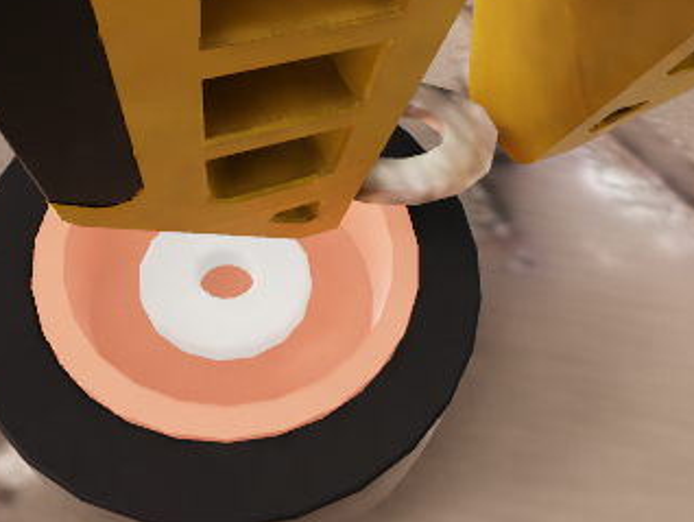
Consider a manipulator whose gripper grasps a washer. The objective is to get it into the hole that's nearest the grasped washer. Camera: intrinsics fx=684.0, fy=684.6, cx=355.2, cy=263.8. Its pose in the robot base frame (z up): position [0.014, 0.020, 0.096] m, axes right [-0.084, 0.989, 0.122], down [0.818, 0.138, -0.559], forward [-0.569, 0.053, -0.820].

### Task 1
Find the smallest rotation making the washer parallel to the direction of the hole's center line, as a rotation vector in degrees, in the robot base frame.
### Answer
[-8, 12, 0]

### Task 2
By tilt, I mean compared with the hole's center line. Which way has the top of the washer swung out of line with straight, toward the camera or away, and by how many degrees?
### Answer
Away from the camera, 13°

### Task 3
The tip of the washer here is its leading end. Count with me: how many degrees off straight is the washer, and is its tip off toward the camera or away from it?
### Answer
13 degrees, toward the camera.

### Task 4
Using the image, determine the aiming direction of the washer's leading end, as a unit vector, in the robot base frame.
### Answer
[0.21, 0.14, -0.97]

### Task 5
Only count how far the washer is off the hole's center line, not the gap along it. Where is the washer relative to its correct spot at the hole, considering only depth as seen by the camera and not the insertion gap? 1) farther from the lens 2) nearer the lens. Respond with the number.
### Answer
1

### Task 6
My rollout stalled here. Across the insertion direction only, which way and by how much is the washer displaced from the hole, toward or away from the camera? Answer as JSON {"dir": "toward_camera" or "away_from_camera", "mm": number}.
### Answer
{"dir": "away_from_camera", "mm": 10.2}

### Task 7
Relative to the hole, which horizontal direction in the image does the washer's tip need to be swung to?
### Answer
Left

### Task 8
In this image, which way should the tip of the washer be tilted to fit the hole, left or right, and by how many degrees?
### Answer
Left, 8 degrees

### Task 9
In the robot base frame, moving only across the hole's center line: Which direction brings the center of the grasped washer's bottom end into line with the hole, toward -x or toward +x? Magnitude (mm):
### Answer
+x, 10.9 mm

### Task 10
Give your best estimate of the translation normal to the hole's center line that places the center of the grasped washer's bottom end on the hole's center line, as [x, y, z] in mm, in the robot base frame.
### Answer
[10.9, -19.1, 0.0]
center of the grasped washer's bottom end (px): (393, 143)
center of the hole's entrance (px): (232, 243)
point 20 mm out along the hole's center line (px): (227, 135)
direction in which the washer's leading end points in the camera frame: [0.00, 0.73, 0.68]
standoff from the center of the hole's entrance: 11.7 mm
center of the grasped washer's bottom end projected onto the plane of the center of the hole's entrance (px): (379, 201)
